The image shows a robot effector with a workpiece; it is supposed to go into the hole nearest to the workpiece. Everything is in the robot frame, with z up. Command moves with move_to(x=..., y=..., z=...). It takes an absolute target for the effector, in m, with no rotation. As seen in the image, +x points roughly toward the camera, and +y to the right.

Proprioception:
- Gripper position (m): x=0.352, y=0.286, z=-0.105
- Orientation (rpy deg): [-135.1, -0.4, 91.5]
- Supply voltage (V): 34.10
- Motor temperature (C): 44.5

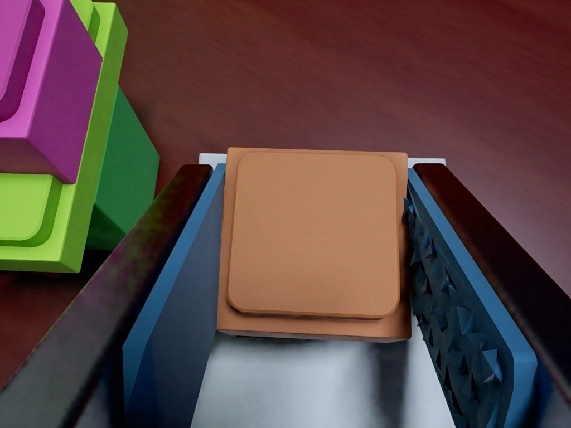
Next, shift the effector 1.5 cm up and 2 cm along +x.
move_to(x=0.372, y=0.286, z=-0.090)
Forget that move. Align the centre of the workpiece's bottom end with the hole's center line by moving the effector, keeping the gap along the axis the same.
move_to(x=0.350, y=0.286, z=-0.105)
